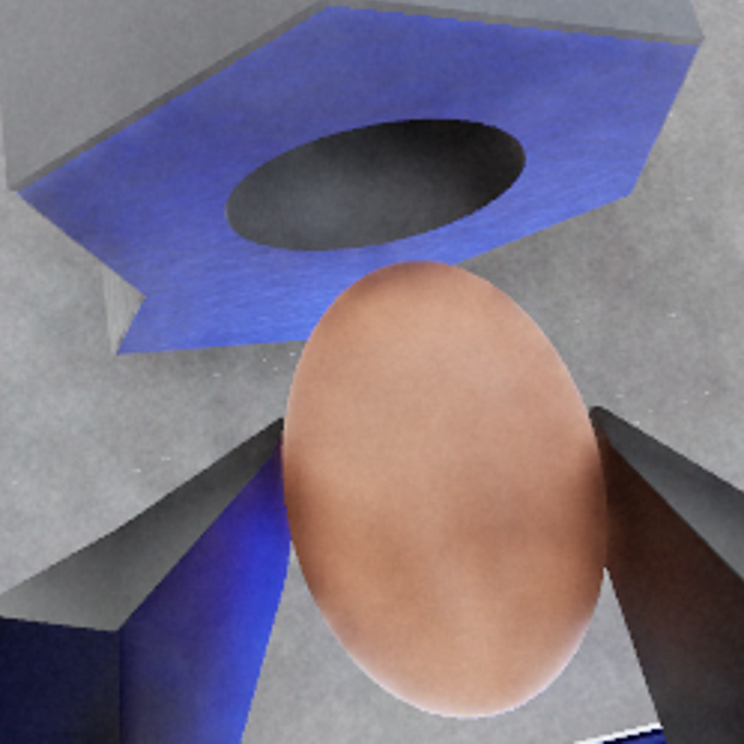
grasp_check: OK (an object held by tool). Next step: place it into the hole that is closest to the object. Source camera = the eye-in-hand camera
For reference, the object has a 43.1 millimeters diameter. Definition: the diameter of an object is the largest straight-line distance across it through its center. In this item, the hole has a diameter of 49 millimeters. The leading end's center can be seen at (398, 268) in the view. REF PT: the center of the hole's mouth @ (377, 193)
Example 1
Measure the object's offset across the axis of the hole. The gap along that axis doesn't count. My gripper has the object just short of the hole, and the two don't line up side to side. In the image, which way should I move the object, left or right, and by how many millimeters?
Left, 0.8 mm
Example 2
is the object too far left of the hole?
no
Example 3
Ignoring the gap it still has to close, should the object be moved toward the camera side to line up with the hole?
No
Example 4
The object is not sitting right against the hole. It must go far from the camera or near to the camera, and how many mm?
Far from the camera, by 7.4 mm.
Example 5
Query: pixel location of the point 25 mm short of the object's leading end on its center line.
(433, 433)
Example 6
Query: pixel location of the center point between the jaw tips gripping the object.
(441, 450)
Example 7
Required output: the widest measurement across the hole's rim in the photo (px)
305
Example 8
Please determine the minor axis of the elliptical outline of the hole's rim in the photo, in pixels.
119
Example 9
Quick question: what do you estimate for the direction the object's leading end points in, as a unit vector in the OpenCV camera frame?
[-0.20, -0.92, 0.34]
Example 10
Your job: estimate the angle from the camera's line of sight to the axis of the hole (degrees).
68
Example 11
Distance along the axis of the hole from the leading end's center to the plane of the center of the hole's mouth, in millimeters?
15.5 mm
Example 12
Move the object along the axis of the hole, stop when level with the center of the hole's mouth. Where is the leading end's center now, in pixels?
(378, 174)
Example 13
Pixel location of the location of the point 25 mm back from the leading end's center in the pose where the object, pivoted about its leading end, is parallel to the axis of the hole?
(434, 434)
